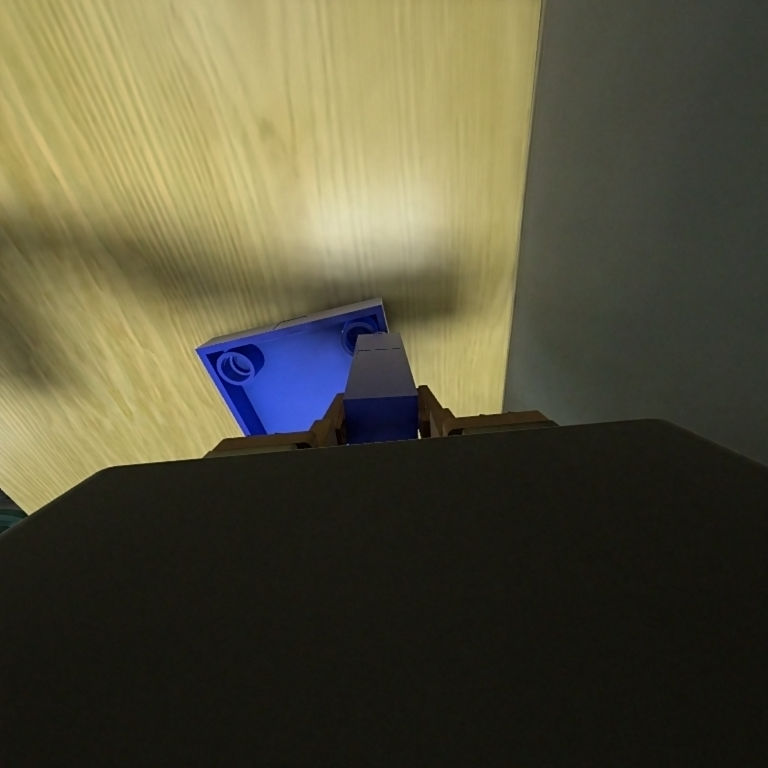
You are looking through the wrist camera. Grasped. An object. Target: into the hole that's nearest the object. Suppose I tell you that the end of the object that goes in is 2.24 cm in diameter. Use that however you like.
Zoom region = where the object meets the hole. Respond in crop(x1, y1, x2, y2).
crop(310, 290, 420, 400)
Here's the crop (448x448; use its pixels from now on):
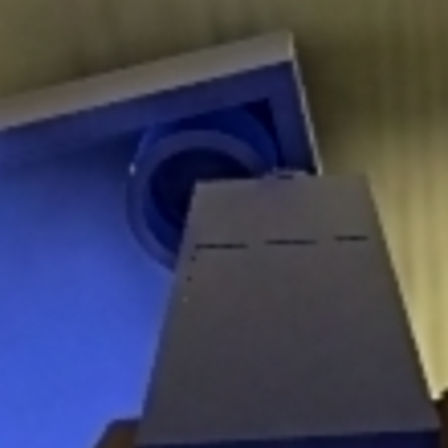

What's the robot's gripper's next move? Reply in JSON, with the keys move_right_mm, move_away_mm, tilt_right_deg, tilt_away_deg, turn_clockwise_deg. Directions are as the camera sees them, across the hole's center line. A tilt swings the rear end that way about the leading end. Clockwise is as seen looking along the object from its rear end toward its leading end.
{"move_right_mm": -16.5, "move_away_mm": 1.9, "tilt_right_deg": 1, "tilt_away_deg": 3, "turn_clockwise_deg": 0}

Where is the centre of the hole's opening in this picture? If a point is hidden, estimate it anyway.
(202, 205)

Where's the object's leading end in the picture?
(284, 218)

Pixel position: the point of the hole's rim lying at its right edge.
(262, 209)

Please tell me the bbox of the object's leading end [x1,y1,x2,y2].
[232, 167, 335, 267]

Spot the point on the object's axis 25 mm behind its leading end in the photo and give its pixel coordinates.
(285, 258)

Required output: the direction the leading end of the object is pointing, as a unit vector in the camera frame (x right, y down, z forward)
[-0.02, -0.41, 0.91]

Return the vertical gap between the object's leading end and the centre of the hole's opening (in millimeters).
9.7

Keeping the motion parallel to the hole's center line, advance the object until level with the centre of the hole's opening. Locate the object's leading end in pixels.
(283, 202)

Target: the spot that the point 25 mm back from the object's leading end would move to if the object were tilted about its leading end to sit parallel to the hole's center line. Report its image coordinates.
(286, 266)

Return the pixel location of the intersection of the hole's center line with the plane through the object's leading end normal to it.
(199, 222)
